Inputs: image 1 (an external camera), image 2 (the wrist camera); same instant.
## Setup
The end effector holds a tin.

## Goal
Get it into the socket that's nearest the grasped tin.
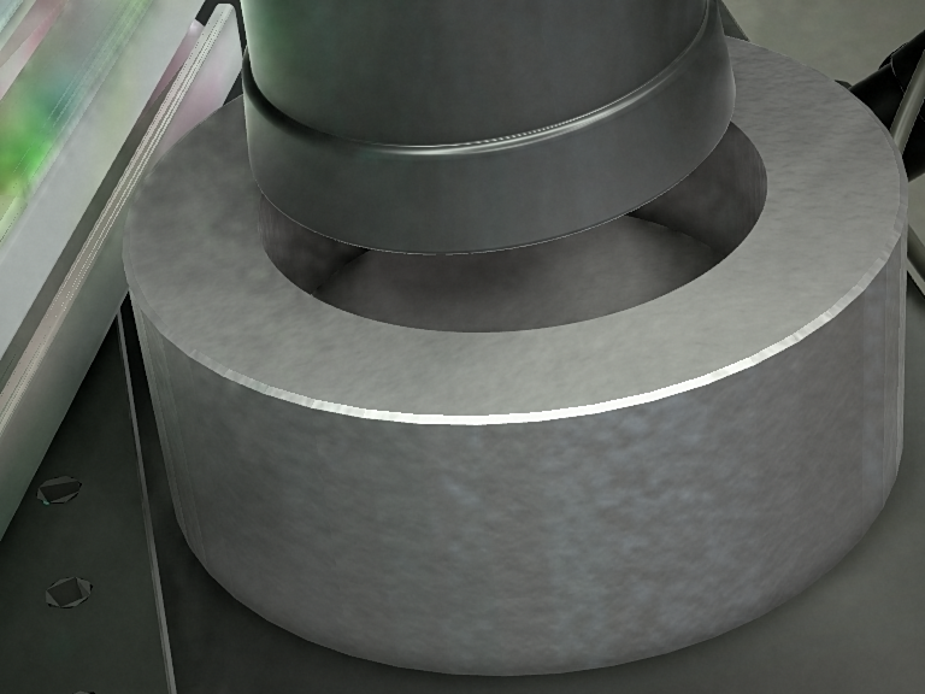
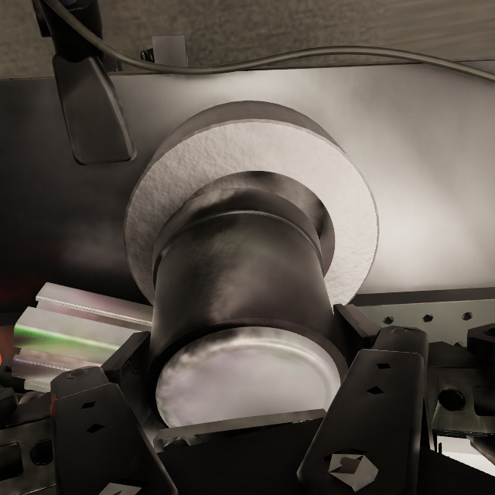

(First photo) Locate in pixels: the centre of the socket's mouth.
(510, 188)

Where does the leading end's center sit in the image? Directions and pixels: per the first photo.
(490, 116)

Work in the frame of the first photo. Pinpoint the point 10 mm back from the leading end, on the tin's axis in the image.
(481, 59)

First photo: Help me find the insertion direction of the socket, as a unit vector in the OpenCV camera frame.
[0.09, 0.82, 0.56]

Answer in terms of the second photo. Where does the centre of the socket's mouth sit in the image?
(252, 250)

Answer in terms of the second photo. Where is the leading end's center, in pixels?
(237, 262)

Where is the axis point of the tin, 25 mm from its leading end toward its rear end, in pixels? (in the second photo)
(240, 299)

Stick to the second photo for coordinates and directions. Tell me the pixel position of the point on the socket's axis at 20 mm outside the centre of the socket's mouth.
(254, 273)

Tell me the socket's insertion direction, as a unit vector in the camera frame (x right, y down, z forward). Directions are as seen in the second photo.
[-0.03, -0.49, 0.87]

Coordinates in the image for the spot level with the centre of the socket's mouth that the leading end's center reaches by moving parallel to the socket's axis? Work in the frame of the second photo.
(237, 252)

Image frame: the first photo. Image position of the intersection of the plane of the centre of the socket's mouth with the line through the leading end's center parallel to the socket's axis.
(495, 168)

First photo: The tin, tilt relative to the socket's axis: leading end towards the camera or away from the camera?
away

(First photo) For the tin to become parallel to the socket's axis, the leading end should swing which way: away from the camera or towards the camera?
towards

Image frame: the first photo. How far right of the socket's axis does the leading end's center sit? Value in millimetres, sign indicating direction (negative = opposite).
-2.0

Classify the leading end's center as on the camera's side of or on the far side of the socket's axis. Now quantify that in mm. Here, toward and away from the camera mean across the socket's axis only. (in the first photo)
6.8 mm to the far side

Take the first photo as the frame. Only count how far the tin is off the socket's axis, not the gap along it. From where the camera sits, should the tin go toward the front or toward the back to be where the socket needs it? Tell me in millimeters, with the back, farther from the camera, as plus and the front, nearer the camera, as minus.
-6.8 mm

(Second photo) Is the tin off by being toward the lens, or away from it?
Away from the lens, 0.8 mm.

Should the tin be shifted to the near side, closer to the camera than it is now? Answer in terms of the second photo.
Yes

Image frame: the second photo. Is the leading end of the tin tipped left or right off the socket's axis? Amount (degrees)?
2° left
